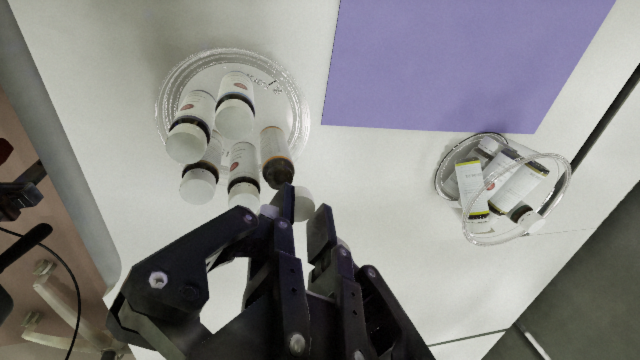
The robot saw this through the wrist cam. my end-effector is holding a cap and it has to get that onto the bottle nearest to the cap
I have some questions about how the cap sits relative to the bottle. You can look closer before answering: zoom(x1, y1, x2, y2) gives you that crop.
zoom(250, 160, 350, 260)
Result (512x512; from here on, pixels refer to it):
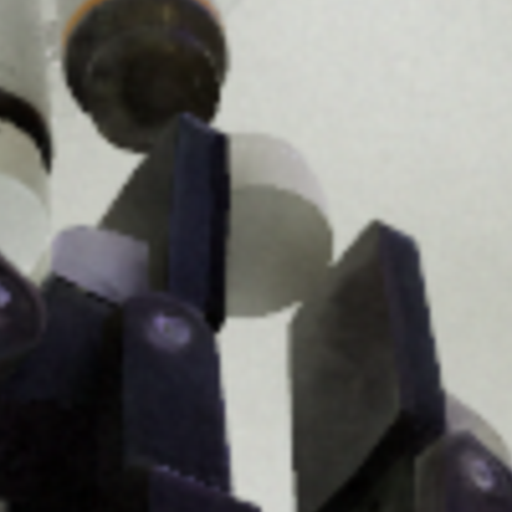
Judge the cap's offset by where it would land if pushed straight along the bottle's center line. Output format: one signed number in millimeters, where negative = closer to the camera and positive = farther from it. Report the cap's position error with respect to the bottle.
8.3
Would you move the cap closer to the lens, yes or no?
Yes
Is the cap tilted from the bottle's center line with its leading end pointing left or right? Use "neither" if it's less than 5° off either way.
neither
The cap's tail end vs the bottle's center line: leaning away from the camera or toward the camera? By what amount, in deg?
5° toward
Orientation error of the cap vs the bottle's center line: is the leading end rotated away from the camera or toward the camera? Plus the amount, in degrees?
5° away
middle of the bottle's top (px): (154, 102)
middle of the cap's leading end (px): (241, 196)
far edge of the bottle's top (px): (167, 153)
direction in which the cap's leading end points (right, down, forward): [-0.19, -0.50, 0.85]
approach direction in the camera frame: [-0.22, -0.56, 0.80]
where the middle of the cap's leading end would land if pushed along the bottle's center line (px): (225, 135)
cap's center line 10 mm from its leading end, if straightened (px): (253, 243)
